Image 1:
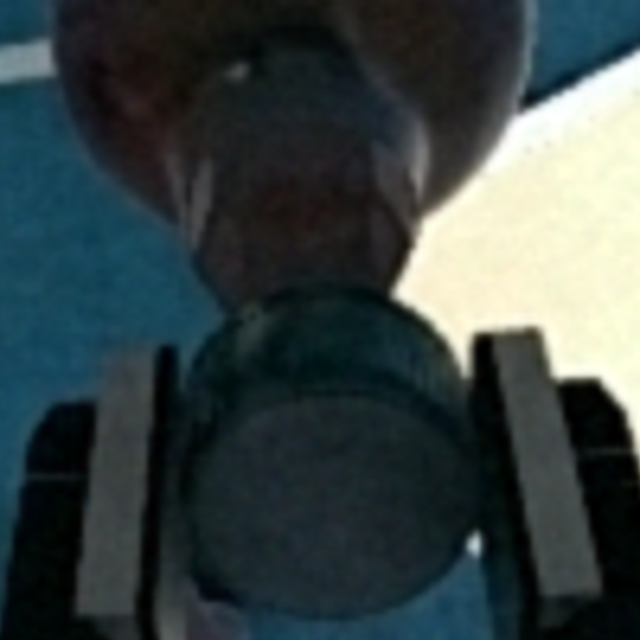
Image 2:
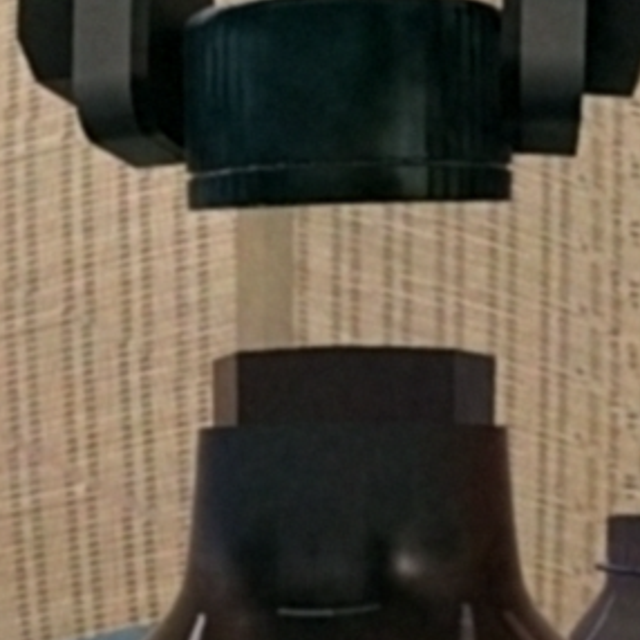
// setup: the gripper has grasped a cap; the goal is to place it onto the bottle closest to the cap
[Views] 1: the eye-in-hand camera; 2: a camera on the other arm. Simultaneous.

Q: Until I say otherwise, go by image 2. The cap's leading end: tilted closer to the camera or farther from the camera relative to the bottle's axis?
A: Farther
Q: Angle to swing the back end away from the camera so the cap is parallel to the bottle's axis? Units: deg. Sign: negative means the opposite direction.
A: 10
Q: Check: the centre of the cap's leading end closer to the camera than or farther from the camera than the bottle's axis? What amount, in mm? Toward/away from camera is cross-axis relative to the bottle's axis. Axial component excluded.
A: Farther, 8.3 mm
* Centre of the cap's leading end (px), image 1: (325, 406)
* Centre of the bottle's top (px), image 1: (301, 257)
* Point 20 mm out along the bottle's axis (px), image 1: (306, 379)
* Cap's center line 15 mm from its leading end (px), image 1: (331, 488)
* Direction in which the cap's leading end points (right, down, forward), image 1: [-0.05, -0.32, 0.95]
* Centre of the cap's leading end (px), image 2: (349, 203)
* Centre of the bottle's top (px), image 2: (354, 354)
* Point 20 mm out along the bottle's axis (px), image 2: (356, 136)
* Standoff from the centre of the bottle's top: 15.3 mm
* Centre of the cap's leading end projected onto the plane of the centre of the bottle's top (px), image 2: (348, 360)
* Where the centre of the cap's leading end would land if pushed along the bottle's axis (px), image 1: (319, 314)
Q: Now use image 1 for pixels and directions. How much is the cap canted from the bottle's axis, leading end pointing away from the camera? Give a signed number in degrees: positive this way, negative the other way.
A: 10
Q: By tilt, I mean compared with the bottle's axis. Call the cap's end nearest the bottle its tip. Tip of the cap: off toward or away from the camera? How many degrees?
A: Away, 10°
